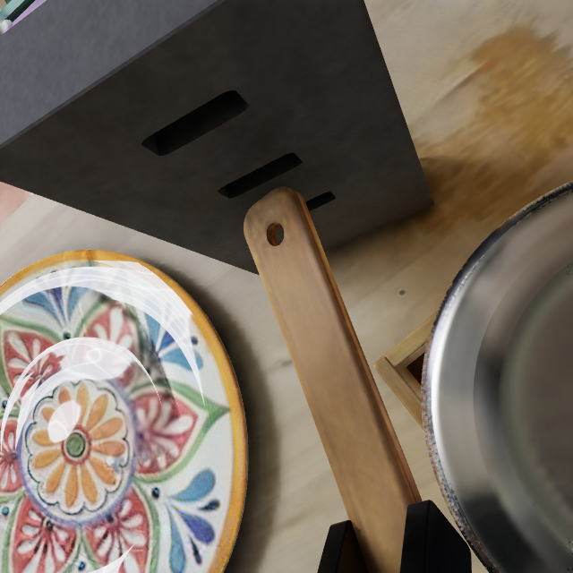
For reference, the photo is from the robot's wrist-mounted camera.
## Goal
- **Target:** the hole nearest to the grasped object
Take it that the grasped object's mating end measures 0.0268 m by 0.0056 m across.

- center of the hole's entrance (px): (259, 176)
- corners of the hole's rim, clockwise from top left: (215, 190), (292, 151), (303, 163), (230, 199)
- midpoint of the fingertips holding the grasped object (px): (396, 534)
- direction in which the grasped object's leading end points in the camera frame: [-0.33, -0.89, 0.31]
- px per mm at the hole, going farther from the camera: 1.3
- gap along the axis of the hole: 9.3 mm
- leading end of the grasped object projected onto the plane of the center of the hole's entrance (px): (259, 177)
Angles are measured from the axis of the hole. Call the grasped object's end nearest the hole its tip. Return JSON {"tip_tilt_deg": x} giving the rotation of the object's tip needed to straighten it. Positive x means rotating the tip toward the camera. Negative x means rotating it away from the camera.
{"tip_tilt_deg": 3}
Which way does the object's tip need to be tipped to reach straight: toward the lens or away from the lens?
Toward the lens, by 3°.
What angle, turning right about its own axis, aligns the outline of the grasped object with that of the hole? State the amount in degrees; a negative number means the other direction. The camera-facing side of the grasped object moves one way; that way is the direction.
15
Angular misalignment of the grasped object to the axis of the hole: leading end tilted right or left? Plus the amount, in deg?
left, 3°
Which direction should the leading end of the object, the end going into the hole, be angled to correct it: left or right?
right
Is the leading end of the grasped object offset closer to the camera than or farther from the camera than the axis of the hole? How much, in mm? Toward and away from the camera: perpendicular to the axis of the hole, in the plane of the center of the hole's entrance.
farther, 0.8 mm
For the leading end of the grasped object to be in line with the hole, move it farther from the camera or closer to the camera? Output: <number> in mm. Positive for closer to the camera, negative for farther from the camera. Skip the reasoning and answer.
0.8
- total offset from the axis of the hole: 0.8 mm
